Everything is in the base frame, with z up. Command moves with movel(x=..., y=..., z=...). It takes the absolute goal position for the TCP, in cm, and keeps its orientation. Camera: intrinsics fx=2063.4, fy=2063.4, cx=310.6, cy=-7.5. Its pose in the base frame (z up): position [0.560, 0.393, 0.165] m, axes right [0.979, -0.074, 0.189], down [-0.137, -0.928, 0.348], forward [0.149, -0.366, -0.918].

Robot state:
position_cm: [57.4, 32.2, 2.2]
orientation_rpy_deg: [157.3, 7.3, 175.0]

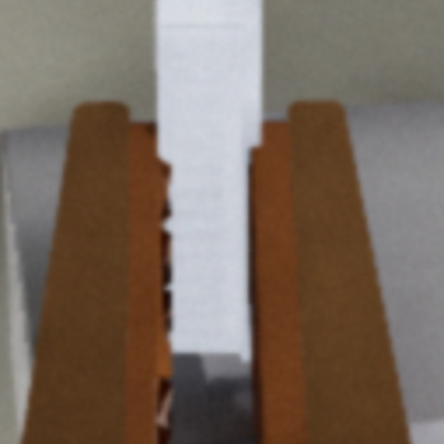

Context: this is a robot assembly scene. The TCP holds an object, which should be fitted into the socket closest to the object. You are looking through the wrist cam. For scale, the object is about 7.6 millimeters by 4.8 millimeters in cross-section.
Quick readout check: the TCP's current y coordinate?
32.2 cm
